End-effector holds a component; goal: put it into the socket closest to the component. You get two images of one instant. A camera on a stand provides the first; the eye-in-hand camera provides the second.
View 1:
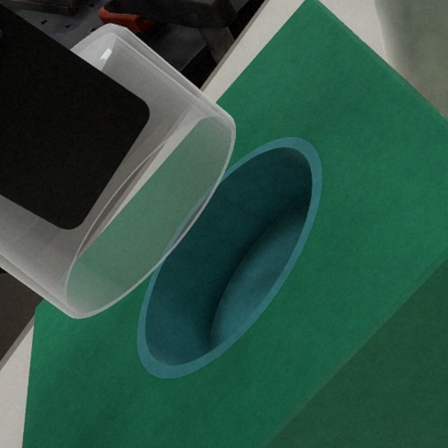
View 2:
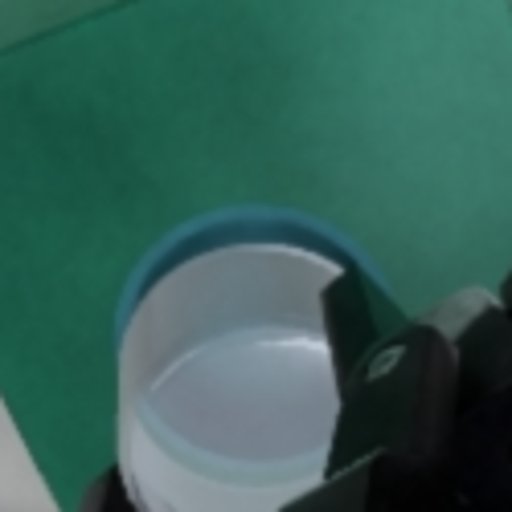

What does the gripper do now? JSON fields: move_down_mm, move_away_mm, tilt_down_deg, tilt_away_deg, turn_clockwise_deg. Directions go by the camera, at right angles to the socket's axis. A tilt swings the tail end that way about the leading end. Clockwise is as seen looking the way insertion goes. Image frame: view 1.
{"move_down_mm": -1.4, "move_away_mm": -1.4, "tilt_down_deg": 4, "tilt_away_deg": -1, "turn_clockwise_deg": 0}
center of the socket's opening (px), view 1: x=224, y=250
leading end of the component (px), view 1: x=148, y=210
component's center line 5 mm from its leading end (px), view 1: x=126, y=194
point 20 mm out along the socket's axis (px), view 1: x=139, y=195
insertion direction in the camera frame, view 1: [0.69, 0.54, 0.48]
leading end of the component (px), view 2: x=258, y=375
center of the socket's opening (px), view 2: x=257, y=346
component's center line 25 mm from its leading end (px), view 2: x=269, y=456
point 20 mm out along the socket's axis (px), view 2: x=257, y=395
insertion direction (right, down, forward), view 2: [0.03, -0.33, 0.94]
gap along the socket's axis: 16.6 mm
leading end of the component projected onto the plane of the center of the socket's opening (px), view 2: x=258, y=336
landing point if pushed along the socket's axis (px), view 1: x=217, y=254

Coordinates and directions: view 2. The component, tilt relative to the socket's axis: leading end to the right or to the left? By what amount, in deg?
left, 4 degrees

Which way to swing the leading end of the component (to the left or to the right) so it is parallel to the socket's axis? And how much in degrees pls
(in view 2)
right, 4 degrees
